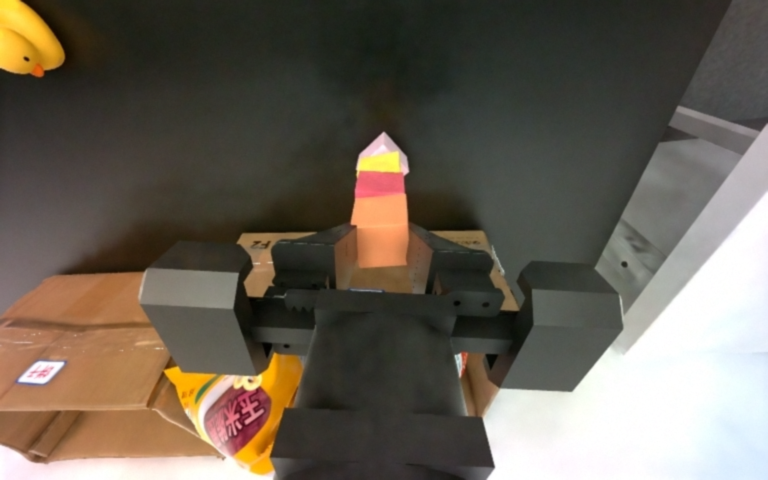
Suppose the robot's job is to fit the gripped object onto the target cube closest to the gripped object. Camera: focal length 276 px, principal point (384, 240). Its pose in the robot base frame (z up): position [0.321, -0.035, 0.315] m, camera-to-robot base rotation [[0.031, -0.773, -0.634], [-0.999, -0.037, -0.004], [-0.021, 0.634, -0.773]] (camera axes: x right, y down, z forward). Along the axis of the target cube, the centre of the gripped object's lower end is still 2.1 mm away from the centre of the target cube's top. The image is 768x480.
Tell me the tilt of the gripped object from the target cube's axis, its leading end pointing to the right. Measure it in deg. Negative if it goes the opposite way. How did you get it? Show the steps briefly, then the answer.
Leading end at (383, 215)
30 mm back along its center line: (382, 242)
If it were straight, that would be at (382, 242)
The difference has a component of 0.2 px to the left
At about 1.54 px/mm, that's 0.2 / 1.54 = 0.1 mm
Its back end leans asin(0.1 / 30) = 0° that way
Answer: 0
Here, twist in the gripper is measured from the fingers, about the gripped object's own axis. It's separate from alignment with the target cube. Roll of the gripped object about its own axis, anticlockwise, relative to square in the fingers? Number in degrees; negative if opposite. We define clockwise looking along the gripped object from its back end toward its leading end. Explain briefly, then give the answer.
Across its leading end, its midline runs from (359, 217) to (407, 213)
Square in the fingers, that would run from (359, 214) to (407, 217)
So it's rolled about 10° anticlockwise
Answer: 10
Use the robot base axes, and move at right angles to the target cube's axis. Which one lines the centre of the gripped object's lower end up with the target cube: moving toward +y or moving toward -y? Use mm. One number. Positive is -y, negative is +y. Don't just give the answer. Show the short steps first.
Move to the right ≈ -3.0 mm, along [-0.02, -1.00, 0.00]
Move away from the viewer ≈ 0.2 mm, along [-1.00, 0.02, 0.00]
y: -3.0 × -1.0 + 0.2 × 0.02 = 3.0 mm
Answer: -3.0
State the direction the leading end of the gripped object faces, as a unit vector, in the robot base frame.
[0.02, 0.00, -1.00]
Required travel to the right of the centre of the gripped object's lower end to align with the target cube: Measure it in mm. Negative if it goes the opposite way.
-3.0
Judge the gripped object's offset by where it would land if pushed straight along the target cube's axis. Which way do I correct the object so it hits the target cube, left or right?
left
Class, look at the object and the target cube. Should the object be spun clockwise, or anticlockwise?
clockwise
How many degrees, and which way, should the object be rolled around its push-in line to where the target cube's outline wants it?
9° clockwise.
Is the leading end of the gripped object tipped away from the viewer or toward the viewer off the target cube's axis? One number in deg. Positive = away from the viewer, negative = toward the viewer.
-1
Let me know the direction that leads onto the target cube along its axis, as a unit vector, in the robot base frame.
[0.00, 0.00, -1.00]
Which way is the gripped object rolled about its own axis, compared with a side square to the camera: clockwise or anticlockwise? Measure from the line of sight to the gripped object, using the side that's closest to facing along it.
Anticlockwise
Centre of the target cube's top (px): (379, 214)
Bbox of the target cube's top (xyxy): [354, 191, 405, 234]
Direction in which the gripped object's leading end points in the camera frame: [0.03, -0.65, 0.76]
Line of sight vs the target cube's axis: 34°
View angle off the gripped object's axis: 35°
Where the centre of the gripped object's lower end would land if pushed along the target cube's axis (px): (383, 214)
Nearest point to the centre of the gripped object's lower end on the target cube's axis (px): (379, 215)
